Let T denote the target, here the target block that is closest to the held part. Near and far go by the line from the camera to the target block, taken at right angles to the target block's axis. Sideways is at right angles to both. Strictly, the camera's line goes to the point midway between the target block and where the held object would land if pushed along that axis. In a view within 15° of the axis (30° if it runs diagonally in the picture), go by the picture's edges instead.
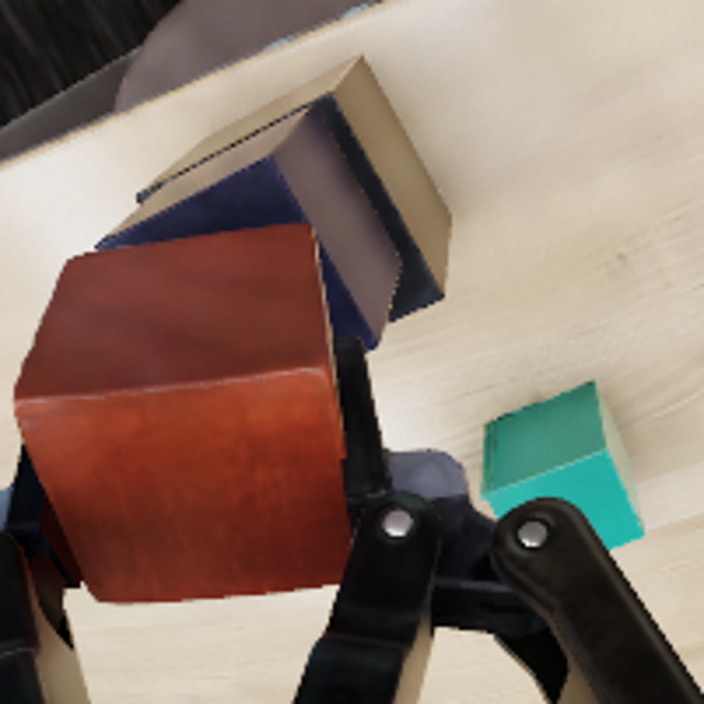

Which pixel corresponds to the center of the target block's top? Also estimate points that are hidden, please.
(232, 298)
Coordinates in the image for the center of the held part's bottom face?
(211, 341)
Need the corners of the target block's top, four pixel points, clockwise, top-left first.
(92, 246), (272, 156), (381, 349), (198, 418)
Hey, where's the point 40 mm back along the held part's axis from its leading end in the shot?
(199, 469)
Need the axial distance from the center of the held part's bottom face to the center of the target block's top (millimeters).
14.6 mm
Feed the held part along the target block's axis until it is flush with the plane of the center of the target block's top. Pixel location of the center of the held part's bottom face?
(230, 311)
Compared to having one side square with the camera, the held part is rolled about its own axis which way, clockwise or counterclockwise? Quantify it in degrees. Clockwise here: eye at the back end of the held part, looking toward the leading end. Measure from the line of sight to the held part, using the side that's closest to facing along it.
Counterclockwise, 15.3 degrees
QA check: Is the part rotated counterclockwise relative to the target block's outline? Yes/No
No
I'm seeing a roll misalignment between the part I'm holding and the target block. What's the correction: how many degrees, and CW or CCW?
21.1° CCW
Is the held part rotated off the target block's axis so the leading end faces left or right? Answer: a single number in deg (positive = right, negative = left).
-15.3
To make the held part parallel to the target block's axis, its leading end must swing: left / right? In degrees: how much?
Right, 15.3 degrees
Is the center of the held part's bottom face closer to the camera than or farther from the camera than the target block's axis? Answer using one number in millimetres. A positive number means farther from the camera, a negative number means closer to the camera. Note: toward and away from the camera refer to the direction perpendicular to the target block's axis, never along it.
3.1
